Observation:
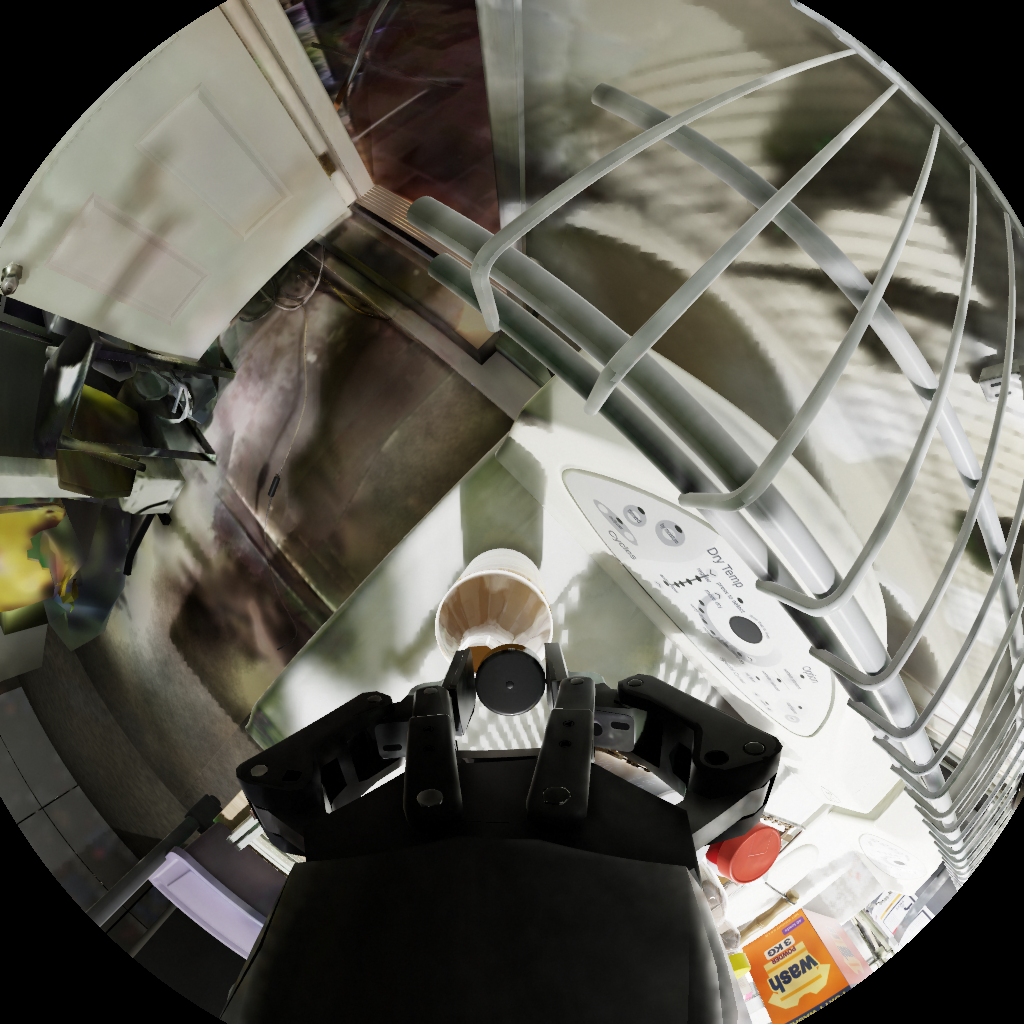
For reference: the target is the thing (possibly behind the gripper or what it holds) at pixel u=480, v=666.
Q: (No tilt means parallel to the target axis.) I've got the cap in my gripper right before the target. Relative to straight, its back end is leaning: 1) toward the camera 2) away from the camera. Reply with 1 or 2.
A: 1

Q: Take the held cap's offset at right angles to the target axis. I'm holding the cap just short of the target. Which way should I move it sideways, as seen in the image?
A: Left.

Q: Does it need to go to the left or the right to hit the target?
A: left
